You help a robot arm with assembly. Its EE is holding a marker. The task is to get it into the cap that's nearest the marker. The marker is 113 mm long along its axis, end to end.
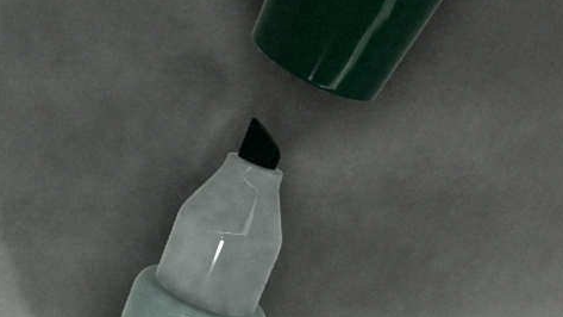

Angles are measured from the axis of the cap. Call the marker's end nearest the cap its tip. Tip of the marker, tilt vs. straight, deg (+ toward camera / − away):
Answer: -13°

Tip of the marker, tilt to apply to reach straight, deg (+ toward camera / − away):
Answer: 13°

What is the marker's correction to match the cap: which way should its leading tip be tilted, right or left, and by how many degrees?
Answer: Right, 6 degrees

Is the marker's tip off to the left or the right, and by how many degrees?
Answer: The left, 6°

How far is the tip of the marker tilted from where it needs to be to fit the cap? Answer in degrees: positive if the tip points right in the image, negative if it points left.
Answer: -6°

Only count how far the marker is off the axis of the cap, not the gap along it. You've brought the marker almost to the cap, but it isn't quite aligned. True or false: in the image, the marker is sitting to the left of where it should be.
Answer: True

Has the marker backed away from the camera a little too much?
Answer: No

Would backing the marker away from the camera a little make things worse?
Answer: No
